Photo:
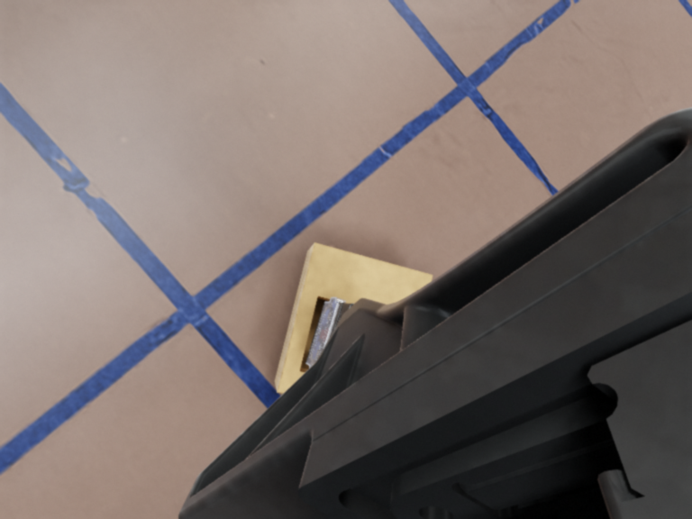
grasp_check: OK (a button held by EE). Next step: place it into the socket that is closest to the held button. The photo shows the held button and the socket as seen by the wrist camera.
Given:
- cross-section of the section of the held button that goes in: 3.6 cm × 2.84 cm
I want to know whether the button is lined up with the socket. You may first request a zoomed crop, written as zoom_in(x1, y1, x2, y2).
zoom_in(270, 250, 440, 420)
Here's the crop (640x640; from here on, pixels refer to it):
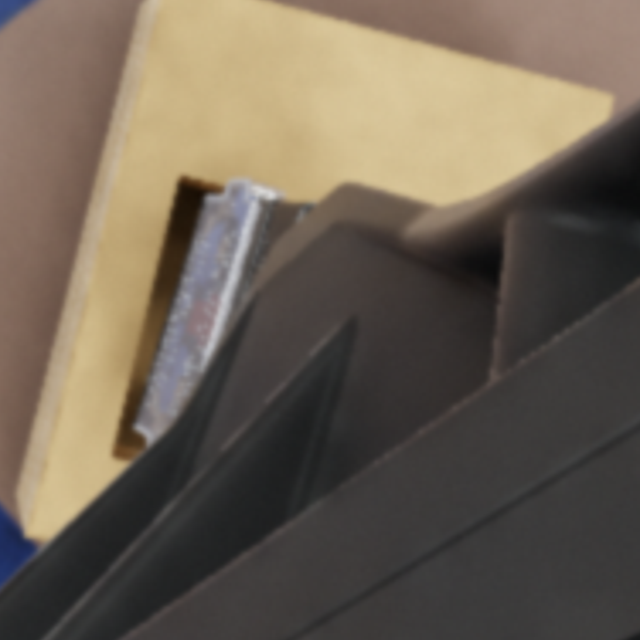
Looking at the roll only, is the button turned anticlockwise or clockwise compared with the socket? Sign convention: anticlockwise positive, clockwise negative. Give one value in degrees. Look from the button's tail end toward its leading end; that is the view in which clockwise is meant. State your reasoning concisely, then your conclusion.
Across its leading end, its midline runs from (227,463) to (300,216)
Matched to the socket, that would run from (235,465) to (293,214)
So it's rolled about 4° clockwise
Answer: -4
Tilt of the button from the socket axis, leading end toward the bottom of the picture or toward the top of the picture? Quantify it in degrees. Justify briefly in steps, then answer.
Leading end at (264,337)
10 mm back along its center line: (290,345)
If it were straight, that would be at (281,343)
The difference has a component of 2.6 px toward the bottom of the picture
At about 7.96 px/mm, that's 2.6 / 7.96 = 0.3 mm
Its tail end leans asin(0.3 / 10) = 2° that way, so its leading end points toward the top of the picture
Answer: up, 2°
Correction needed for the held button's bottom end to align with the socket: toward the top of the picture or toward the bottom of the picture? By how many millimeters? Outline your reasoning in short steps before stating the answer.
Leading end at (264,337), socket at (255,338)
Gap along the axis ≈ 5.5 mm
Pushed straight in, it lands at (256,334)
Its miss has a component of 3.6 px toward the top of the picture
Scale that way ≈ 7.35 px/mm
Offset = 3.6 / 7.35 = 0.5 mm
Answer: down, 0.5 mm
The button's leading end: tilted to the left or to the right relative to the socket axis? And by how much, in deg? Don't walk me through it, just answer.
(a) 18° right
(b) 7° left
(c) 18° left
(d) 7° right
b
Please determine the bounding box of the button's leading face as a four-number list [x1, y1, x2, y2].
[128, 185, 391, 489]
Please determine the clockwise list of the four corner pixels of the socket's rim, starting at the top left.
(179,174), (391,226), (332,503), (110,457)
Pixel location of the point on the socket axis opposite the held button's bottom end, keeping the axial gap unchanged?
(263,341)
